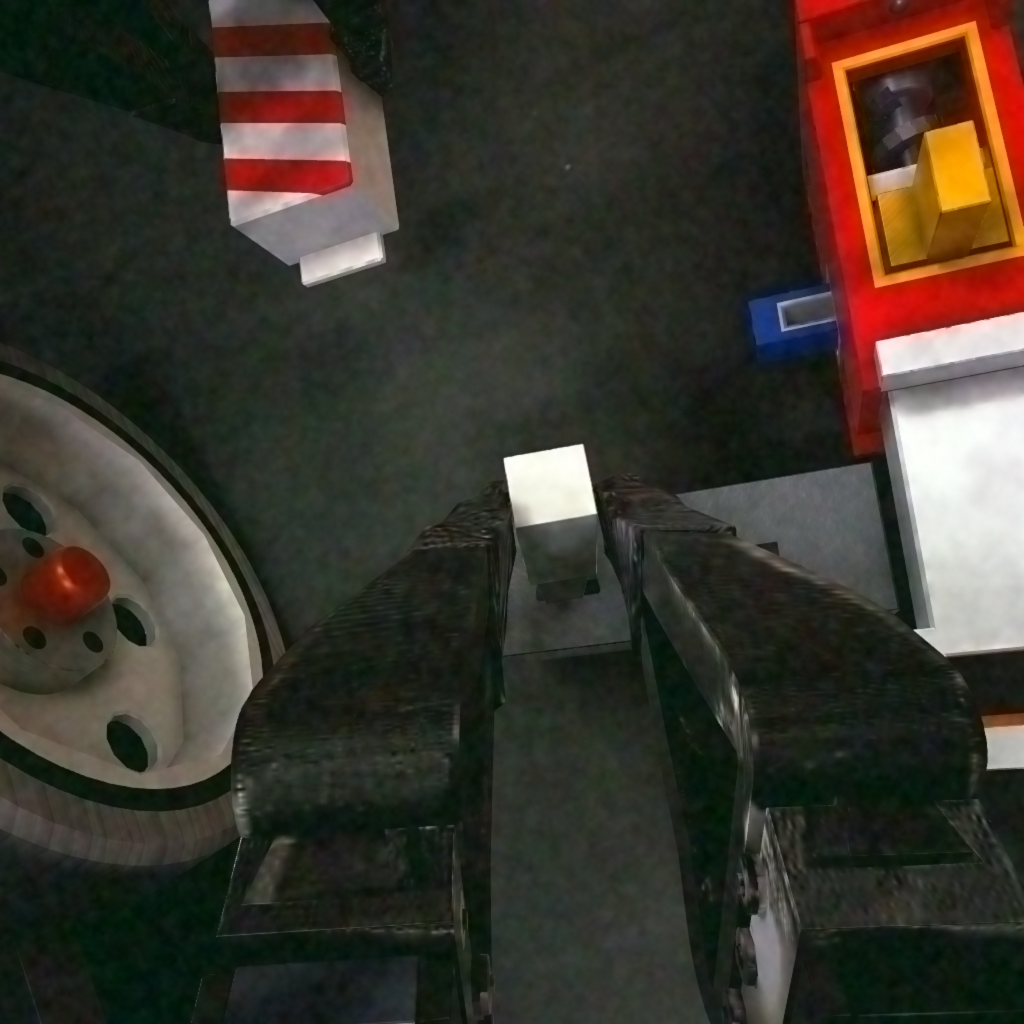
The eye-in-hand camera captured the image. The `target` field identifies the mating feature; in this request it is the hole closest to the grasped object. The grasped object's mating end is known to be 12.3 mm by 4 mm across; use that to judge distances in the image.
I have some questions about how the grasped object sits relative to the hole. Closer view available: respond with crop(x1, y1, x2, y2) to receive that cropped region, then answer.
crop(430, 470, 660, 700)
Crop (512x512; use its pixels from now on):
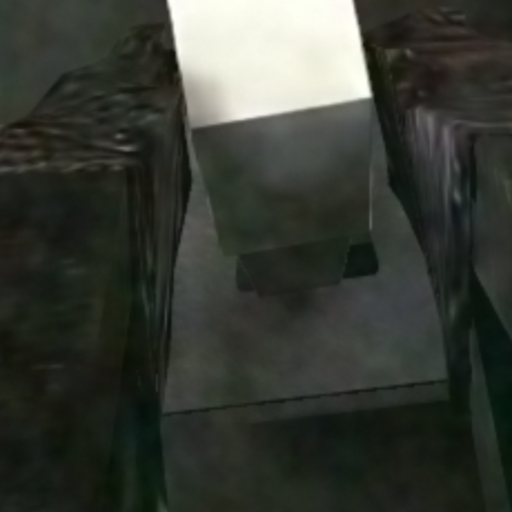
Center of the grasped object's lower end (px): x=296, y=272
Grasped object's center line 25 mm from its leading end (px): x=287, y=201
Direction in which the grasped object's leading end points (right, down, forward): [0.09, 0.33, 0.94]
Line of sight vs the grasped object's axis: 15°
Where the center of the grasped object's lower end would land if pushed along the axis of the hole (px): x=307, y=275
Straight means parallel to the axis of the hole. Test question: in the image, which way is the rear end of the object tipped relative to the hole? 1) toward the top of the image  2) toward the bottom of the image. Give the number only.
1
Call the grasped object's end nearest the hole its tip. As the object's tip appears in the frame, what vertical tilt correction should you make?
Tip tilted up
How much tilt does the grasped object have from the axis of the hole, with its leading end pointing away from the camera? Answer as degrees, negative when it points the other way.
+10
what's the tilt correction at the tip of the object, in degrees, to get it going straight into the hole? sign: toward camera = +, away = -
+10°
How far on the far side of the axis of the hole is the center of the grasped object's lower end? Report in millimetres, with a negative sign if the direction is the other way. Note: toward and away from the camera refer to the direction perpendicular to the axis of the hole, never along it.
-1.2
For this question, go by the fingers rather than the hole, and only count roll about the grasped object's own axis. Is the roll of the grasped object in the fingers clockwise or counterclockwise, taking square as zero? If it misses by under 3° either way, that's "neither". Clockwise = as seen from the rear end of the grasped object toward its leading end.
Counterclockwise
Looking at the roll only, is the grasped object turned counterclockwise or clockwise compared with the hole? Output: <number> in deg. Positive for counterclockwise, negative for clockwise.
+5
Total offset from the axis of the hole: 2.6 mm
